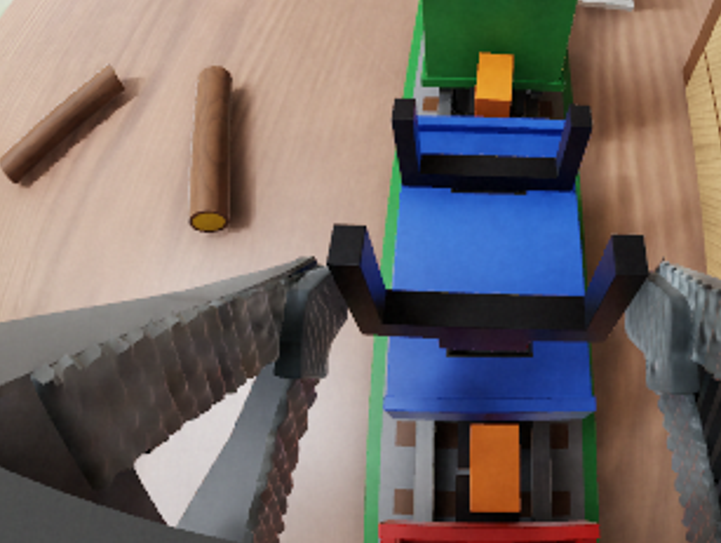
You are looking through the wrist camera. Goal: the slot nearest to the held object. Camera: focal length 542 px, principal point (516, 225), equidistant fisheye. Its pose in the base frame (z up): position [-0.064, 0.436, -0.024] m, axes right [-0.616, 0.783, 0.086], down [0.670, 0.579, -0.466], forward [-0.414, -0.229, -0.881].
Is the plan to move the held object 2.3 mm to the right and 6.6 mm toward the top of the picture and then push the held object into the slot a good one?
Not yet. Swing the held object's tail end 4° toward the bottom of the picture, pivoting on its leading end. Then make that move, and guide it straight in.
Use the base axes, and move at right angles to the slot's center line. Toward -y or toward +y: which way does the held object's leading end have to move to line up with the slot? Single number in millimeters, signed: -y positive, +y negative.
2.3
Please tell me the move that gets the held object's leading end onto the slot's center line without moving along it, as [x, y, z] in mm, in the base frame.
[-6.6, -2.3, 0.0]
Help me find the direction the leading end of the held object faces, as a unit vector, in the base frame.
[0.05, 0.04, -1.00]
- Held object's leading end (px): (483, 337)
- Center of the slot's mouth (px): (489, 336)
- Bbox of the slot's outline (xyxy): [449, 319, 528, 353]
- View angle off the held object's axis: 20°
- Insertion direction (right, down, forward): [-0.09, 0.47, 0.88]
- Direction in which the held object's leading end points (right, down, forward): [-0.08, 0.52, 0.85]
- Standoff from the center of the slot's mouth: 22.2 mm
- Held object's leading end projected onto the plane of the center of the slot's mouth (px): (480, 359)
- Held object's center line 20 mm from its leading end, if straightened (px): (485, 310)
